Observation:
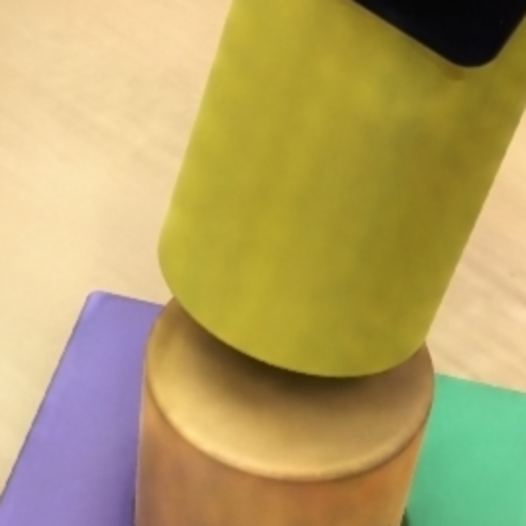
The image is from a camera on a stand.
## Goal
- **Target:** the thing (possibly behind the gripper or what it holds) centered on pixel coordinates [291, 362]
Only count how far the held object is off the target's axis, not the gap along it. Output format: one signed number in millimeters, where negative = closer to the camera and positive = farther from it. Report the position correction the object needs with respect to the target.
-7.8
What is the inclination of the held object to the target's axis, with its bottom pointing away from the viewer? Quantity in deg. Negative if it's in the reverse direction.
-11.0
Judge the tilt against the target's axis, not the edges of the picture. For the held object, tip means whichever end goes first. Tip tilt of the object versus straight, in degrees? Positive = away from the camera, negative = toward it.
-11.0°
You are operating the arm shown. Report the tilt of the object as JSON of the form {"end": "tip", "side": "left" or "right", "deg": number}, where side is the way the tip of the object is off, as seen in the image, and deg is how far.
{"end": "tip", "side": "left", "deg": 9.7}
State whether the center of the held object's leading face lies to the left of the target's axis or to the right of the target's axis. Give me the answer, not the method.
Left
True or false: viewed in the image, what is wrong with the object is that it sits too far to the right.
False
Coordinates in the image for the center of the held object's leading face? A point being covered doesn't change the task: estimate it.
(294, 283)
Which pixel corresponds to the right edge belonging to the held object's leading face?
(429, 323)
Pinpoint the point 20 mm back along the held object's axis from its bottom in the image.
(339, 163)
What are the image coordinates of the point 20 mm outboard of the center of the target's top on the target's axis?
(307, 261)
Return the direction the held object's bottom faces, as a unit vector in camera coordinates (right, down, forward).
[-0.31, 0.72, 0.62]
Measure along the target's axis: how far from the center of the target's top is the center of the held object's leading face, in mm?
7.2 mm
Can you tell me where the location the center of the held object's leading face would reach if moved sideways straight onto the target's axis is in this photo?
(297, 327)
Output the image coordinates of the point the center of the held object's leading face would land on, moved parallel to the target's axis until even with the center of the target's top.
(288, 318)
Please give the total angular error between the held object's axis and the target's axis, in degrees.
14.6
